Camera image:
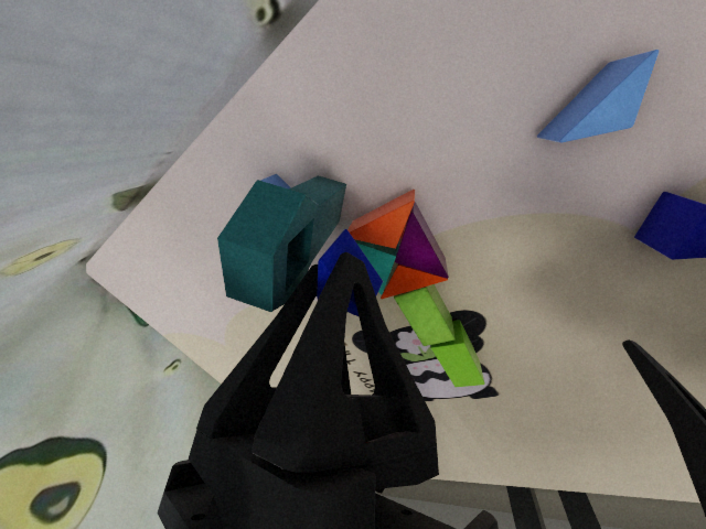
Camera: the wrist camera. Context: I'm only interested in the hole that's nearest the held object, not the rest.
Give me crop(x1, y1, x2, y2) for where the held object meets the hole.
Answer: crop(250, 180, 420, 350)
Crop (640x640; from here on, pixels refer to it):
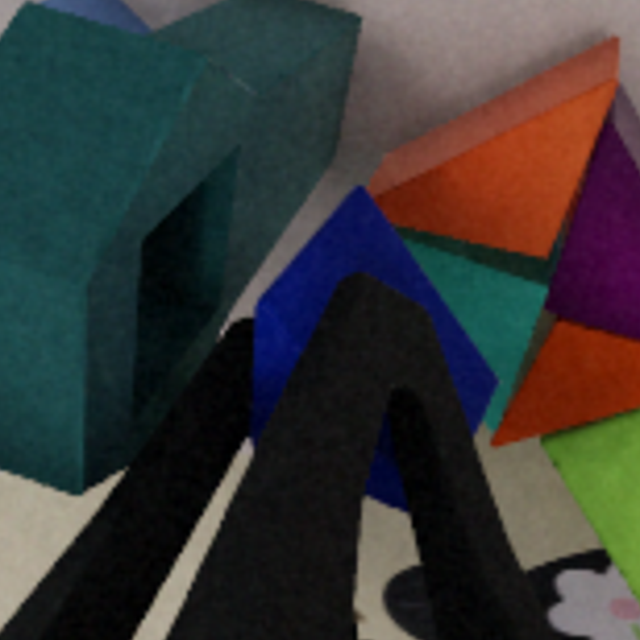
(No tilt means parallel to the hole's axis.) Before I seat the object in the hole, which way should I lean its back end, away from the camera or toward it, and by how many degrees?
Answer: Away from the camera, by 7.4 degrees.
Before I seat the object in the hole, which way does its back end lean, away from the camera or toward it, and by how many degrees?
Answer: Toward the camera, by 7.4 degrees.
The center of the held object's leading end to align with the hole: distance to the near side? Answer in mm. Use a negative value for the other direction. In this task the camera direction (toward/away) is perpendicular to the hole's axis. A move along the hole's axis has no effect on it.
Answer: 2.3
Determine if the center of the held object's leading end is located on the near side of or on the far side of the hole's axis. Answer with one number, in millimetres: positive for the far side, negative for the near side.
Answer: 2.3
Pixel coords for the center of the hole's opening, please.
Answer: [187, 279]
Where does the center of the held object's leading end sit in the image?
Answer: [302, 314]
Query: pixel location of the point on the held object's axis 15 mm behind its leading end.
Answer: [403, 353]
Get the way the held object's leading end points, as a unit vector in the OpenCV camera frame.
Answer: [-0.91, -0.35, 0.21]
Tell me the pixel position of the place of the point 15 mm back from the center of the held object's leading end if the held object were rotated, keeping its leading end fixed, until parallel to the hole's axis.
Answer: [407, 347]
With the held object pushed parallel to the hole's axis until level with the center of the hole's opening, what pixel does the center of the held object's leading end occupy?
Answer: [193, 278]
